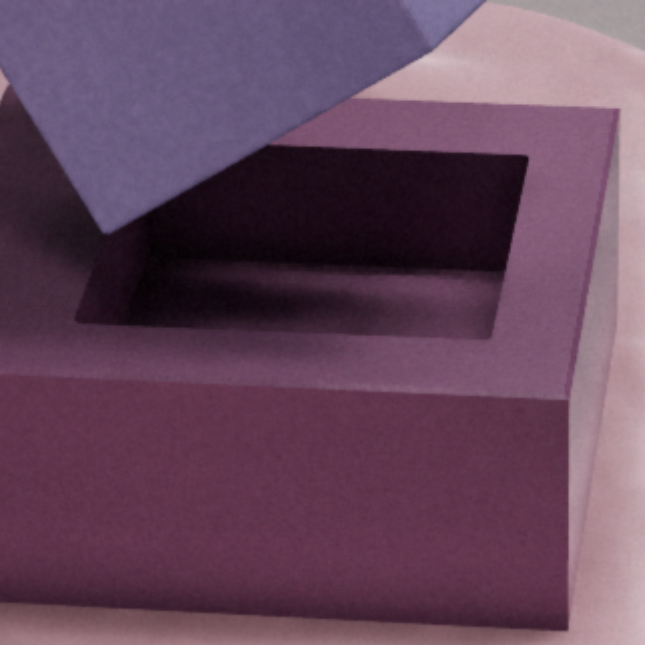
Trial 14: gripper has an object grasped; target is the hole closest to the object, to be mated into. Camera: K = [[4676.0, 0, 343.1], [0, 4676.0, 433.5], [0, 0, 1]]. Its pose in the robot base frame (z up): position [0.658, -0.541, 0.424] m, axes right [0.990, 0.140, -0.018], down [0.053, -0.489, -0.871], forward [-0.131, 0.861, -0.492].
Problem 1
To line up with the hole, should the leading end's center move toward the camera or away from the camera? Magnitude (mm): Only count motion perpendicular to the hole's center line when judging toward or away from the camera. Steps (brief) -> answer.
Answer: Leading end at (330, 89), hole at (308, 236)
Gap along the axis ≈ 29.3 mm
Pushed straight in, it lands at (333, 239)
Its miss has a component of 3.4 px toward the camera
Scale that way ≈ 2.56 px/mm
Offset = 3.4 / 2.56 = 1.3 mm
Final answer: away, 1.3 mm
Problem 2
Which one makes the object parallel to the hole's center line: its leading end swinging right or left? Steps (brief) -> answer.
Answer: Leading end at (330, 89)
10 mm back along its center line: (300, 40)
If it were straight, that would be at (329, 37)
The difference has a component of 28.7 px left
At about 5.76 px/mm, that's 28.7 / 5.76 = 5.0 mm
Its rear end leans asin(5.0 / 10) = 30° that way, so its leading end points right
Final answer: left
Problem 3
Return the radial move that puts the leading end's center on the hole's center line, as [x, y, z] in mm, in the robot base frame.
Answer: [-4.7, 0.6, 0.0]
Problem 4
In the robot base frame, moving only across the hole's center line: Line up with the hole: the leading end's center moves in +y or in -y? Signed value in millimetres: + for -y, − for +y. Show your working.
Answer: Move right ≈ -4.5 mm, along [0.99, 0.15, 0.00]
Move away from the camera ≈ 1.3 mm, along [-0.15, 0.99, 0.00]
y: -4.5 × 0.15 + 1.3 × 0.99 = 0.6 mm
Final answer: -0.6
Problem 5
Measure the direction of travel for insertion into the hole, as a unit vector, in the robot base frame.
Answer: [0.00, 0.00, -1.00]
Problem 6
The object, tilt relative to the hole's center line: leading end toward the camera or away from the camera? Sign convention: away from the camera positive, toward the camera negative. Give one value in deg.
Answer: -20
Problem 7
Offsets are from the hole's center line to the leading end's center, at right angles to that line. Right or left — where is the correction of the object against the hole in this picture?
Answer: Left
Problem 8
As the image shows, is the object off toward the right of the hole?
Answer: Yes
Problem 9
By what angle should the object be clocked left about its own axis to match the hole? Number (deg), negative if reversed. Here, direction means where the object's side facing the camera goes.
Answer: -8
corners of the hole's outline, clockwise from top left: (140, 139), (529, 155), (490, 341), (72, 323)
